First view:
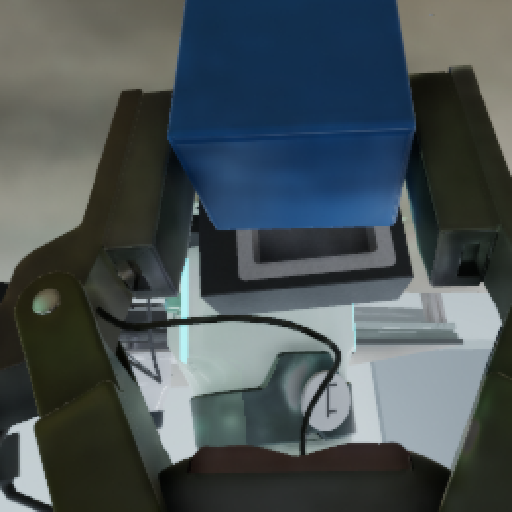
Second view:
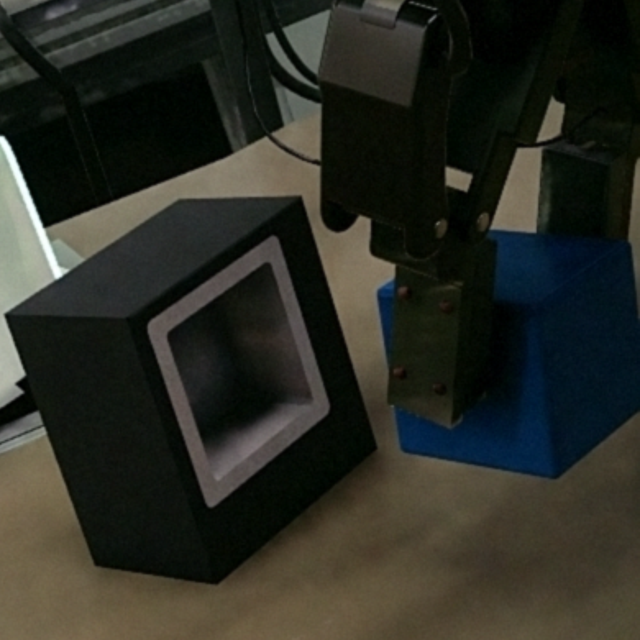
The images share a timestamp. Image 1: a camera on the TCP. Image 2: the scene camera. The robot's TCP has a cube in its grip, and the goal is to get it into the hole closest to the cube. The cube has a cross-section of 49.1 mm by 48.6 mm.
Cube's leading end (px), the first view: (301, 152)
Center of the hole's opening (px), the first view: (308, 199)
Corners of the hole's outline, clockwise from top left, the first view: (246, 152), (359, 140), (378, 251), (253, 264)
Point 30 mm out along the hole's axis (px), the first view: (306, 172)
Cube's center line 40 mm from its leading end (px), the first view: (291, 66)
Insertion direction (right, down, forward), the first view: [0.09, 0.45, 0.89]
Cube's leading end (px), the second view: (436, 338)
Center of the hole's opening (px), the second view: (242, 369)
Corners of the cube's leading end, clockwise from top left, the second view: (372, 288), (473, 225), (494, 383), (397, 454)
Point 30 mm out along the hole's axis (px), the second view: (319, 373)
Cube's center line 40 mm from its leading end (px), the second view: (563, 354)
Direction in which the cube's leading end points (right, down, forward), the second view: [-0.73, -0.11, 0.67]
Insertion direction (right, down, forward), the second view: [-0.70, -0.03, 0.71]
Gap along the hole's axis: 75.3 mm
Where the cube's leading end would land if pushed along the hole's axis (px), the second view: (233, 331)
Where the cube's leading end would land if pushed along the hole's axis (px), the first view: (309, 228)
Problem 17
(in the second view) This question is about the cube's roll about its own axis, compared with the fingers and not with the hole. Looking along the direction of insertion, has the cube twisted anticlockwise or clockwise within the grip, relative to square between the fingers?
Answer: clockwise
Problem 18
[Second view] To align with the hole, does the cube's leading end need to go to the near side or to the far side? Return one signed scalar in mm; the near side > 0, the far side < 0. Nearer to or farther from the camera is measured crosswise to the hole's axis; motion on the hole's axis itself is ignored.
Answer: -5.0
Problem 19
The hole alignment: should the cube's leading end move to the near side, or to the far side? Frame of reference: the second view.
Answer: Far side
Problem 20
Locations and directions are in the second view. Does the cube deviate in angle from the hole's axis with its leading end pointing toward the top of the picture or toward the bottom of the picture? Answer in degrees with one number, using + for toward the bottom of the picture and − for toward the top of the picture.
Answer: -4.5
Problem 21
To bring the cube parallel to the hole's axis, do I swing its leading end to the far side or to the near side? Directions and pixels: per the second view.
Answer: Far side
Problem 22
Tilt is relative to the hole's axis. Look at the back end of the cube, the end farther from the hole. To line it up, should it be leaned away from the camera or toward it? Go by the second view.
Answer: Toward it
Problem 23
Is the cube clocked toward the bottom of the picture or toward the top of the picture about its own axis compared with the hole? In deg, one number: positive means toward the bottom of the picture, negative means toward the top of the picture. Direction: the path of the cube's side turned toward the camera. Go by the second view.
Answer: -4.8
